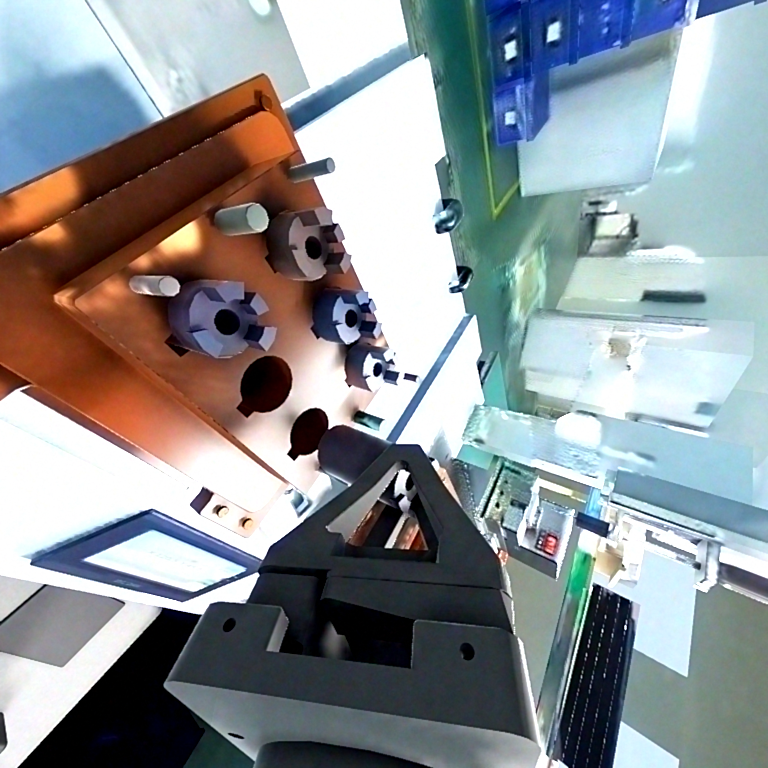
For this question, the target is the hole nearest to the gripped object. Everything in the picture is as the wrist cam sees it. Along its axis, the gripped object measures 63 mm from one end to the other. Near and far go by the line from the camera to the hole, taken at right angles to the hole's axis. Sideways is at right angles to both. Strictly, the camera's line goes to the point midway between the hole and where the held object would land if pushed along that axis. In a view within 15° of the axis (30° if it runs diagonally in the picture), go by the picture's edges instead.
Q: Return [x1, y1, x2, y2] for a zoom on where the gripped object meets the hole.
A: [260, 360, 470, 570]
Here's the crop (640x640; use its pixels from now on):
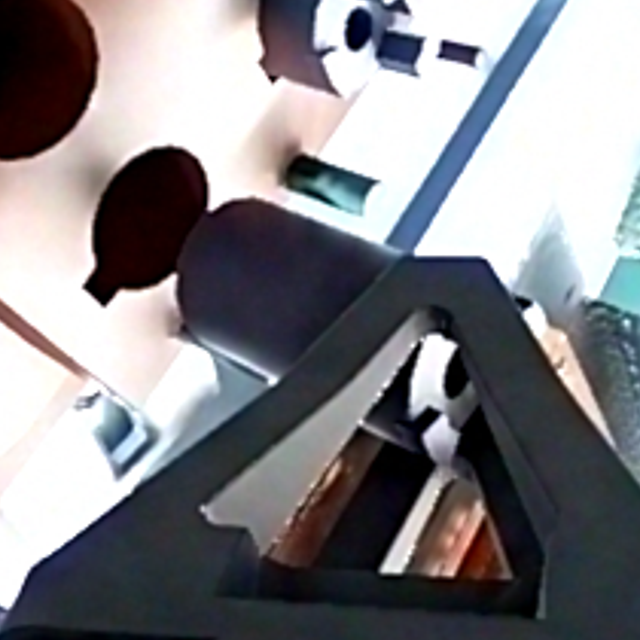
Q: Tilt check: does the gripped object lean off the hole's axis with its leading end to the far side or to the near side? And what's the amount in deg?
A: 0°
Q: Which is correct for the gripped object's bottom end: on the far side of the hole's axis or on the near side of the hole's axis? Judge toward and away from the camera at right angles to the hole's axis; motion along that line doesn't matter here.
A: far side
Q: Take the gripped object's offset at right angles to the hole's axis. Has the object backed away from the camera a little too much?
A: Yes
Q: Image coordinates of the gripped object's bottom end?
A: (229, 265)
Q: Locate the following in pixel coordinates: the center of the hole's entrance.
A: (148, 227)
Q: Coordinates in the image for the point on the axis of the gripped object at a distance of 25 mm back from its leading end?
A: (330, 311)
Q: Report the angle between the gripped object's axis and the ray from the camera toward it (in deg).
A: 50°
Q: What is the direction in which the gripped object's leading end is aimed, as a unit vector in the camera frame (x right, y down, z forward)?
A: [-0.79, -0.20, 0.58]
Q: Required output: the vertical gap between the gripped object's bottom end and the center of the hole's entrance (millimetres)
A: 16.2 mm
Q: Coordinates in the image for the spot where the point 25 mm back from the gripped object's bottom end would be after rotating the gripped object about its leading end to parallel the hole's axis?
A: (330, 311)
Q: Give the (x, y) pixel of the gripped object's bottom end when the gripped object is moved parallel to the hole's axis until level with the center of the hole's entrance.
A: (171, 239)
